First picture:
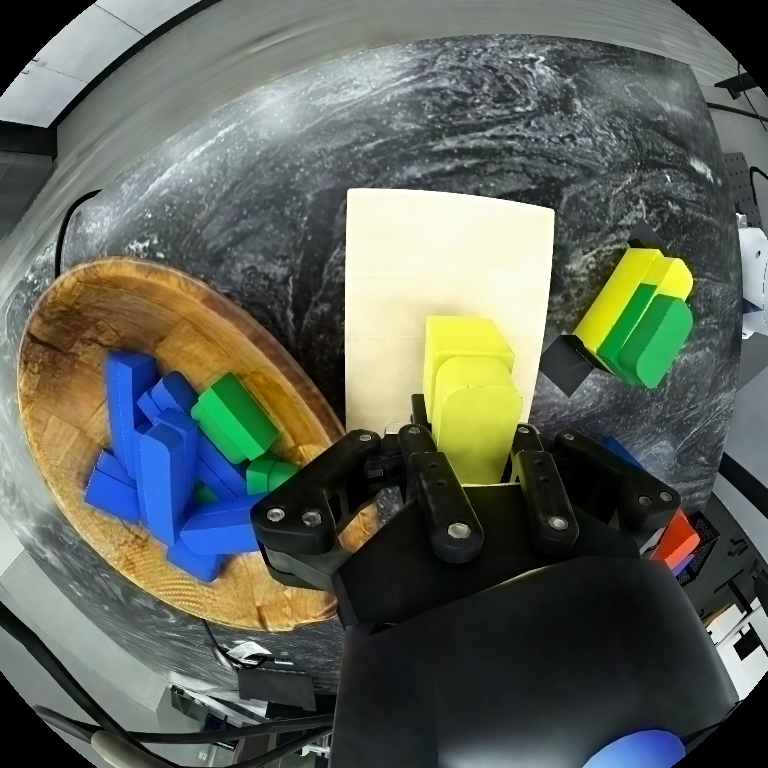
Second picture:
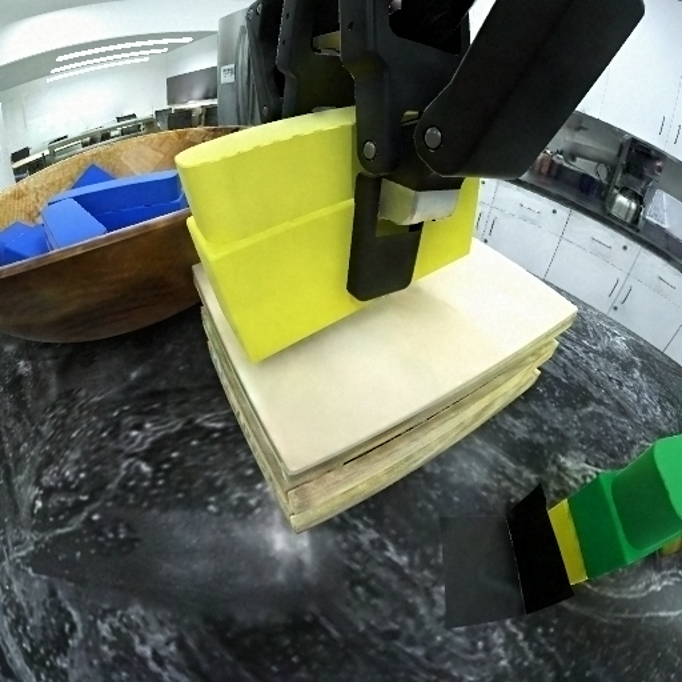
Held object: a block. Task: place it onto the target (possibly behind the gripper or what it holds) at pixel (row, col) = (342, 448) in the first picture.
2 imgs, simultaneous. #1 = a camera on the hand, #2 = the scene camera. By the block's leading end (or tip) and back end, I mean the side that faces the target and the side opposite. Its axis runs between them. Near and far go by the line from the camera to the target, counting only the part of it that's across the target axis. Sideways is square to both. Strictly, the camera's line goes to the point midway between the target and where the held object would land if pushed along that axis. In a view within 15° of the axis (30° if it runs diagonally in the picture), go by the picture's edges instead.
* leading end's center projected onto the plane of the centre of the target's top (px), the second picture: [351, 299]
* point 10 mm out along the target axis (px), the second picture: [408, 260]
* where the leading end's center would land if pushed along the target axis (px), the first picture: [448, 393]
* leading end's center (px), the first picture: [451, 400]
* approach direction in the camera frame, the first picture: [0.04, -0.35, 0.93]
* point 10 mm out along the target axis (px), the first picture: [451, 347]
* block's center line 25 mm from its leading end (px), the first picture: [457, 430]
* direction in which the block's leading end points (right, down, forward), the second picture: [0.09, 0.67, 0.74]
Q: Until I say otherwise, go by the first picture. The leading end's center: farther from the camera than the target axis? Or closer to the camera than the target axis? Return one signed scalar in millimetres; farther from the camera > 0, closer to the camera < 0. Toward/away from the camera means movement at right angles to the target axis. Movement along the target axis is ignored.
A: 26.9
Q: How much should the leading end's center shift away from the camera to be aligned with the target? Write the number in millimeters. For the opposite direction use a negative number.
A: -26.9
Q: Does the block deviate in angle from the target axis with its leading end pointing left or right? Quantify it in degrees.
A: 6° right
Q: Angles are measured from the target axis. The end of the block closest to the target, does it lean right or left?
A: It leans right.
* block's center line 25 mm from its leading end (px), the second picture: [349, 216]
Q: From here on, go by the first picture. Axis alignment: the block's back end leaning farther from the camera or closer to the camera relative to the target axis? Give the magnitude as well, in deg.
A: 9° farther
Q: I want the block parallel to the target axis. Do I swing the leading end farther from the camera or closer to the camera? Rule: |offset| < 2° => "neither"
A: farther
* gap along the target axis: 10.4 mm
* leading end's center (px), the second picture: [354, 277]
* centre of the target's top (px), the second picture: [403, 280]
